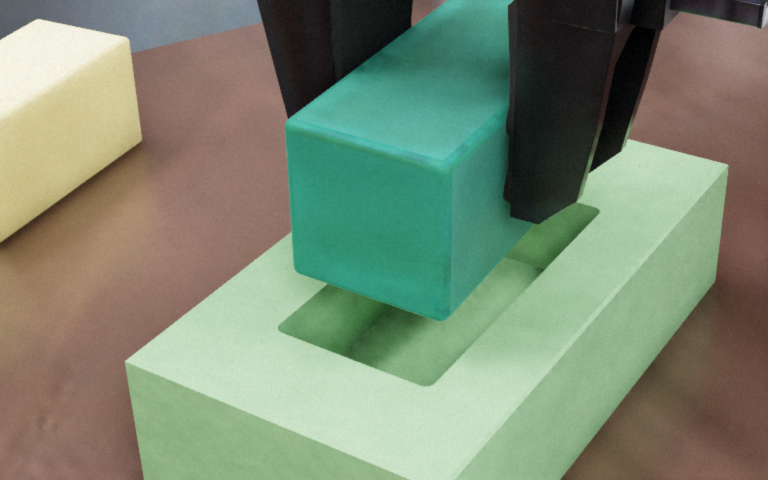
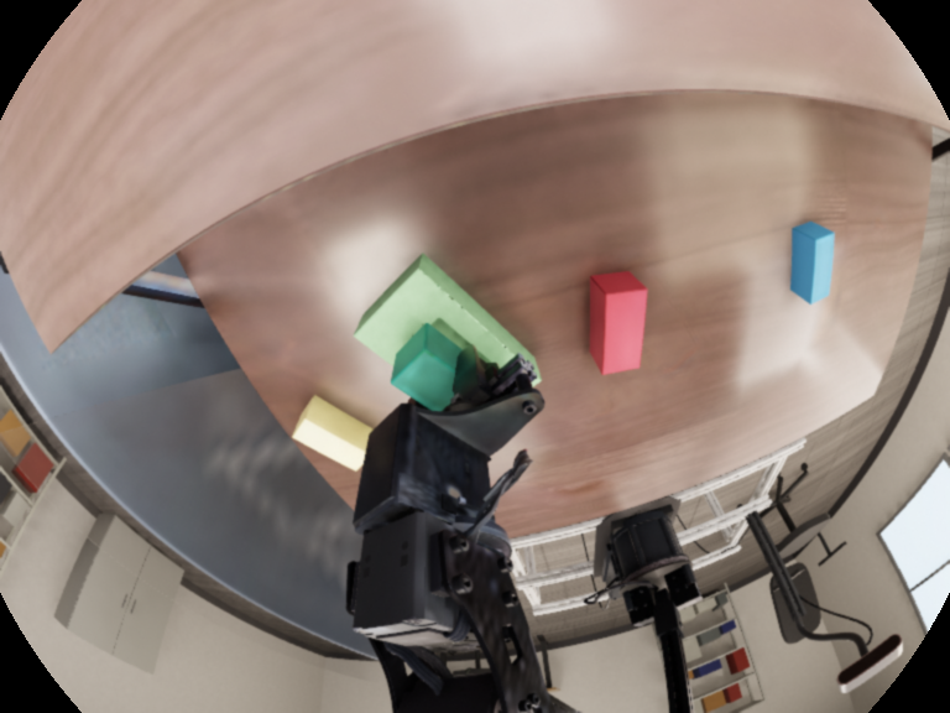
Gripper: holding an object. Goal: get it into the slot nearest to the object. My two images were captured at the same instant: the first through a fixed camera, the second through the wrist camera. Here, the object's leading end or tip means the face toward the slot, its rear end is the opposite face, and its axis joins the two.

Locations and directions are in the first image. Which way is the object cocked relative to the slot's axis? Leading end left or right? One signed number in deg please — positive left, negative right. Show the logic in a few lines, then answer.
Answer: Leading end at x=454, y=212
20 mm back along its center line: x=456, y=111
If it were straight, that would be at x=453, y=110
The difference has a component of 2.3 px right
At about 5.98 px/mm, that's 2.3 / 5.98 = 0.4 mm
Its rear end leans asin(0.4 / 20) = 1° that way, so its leading end points left
=> 1
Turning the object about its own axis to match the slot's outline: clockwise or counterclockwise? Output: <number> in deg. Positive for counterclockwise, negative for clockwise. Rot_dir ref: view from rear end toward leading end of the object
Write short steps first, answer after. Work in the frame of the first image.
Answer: Across its leading end, its midline runs from x=383, y=191 to x=529, y=234
Matched to the slot, that would run from x=384, y=189 to x=527, y=236
So it's rolled about 2° counterclockwise
=> -2
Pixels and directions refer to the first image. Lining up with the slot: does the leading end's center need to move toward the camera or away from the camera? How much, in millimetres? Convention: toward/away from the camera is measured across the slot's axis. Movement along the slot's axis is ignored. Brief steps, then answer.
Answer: The first image: leading end at x=454, y=212, slot at x=447, y=266
The second image: leading end at x=449, y=367, slot at x=458, y=363
Let g be the gap along the axis, d the offset away from the first image's camera, and s the offset to the right in the first image
s ≈ 1.2 mm
In the first image it looks 9.5 mm out along the axis: 0.83 g + 0.55 d = 9.5
In the second image it looks -5.3 mm across the axis (right is positive): -0.96 d + 0.27 s = -5.3
Solving: g = 7.6 mm, d = 5.9 mm
=> Toward, 5.9 mm
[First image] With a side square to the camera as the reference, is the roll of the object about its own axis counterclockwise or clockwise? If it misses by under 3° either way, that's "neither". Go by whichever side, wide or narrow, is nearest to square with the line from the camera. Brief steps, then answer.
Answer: Across its leading end, its midline runs from x=383, y=191 to x=529, y=234
Square to the camera, that would run from x=371, y=210 to x=537, y=213
So it's rolled about 28° clockwise
=> Clockwise
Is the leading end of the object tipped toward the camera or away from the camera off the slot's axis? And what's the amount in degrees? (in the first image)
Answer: Away, 1°
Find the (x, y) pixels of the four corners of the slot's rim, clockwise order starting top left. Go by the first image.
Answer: x=272, y=330, x=462, y=169, x=603, y=209, x=429, y=388
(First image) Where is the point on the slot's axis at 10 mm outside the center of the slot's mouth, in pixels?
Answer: x=447, y=217
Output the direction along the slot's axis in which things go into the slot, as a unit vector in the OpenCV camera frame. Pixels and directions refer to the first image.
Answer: [0.03, 0.84, 0.54]
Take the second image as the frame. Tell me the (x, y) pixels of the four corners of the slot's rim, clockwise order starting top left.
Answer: x=405, y=348, x=439, y=316, x=509, y=377, x=475, y=402
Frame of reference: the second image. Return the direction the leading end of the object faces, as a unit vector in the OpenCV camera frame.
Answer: [-0.07, -0.55, 0.83]
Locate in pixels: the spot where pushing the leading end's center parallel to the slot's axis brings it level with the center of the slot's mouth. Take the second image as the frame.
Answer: x=449, y=359
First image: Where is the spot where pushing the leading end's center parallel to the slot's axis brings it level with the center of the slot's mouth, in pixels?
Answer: x=454, y=248
